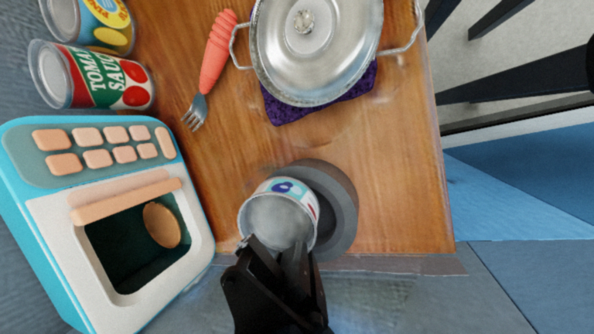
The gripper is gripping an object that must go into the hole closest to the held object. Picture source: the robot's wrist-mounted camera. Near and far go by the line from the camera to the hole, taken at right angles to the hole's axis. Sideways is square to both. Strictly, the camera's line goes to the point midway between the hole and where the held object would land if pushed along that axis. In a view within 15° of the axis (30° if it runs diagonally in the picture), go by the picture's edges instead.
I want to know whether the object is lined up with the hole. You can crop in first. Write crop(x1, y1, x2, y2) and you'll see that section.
crop(210, 110, 370, 270)
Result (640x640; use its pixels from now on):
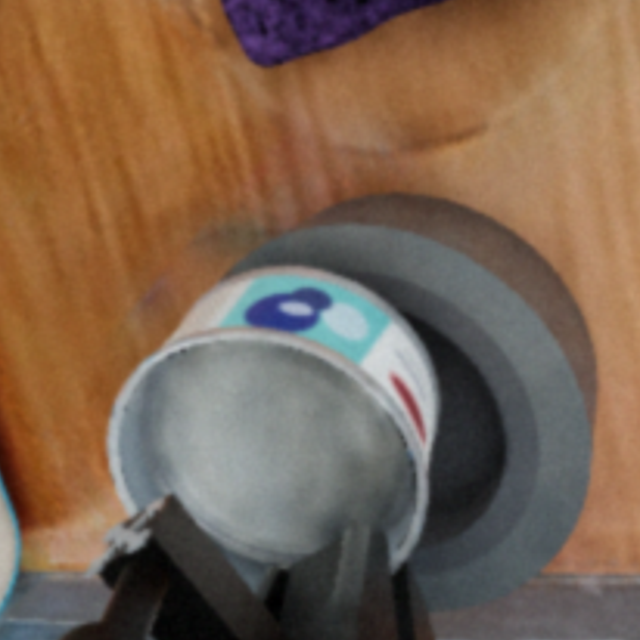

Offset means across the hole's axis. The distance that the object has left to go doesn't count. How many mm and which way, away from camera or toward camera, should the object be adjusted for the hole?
2.5 mm away from the camera.

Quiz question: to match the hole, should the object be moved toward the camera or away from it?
Away from it

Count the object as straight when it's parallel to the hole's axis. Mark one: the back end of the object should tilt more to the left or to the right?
left

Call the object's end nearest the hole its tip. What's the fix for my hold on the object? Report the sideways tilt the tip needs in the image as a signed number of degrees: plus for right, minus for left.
10°
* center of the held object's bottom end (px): (301, 391)
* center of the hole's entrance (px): (367, 430)
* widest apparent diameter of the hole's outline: 279 px
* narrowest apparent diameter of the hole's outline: 227 px
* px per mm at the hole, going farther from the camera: 3.4
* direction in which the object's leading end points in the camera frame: [0.19, -0.33, 0.92]
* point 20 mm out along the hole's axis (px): (337, 475)
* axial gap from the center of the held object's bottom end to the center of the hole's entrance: 8.0 mm
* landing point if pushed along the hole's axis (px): (314, 377)
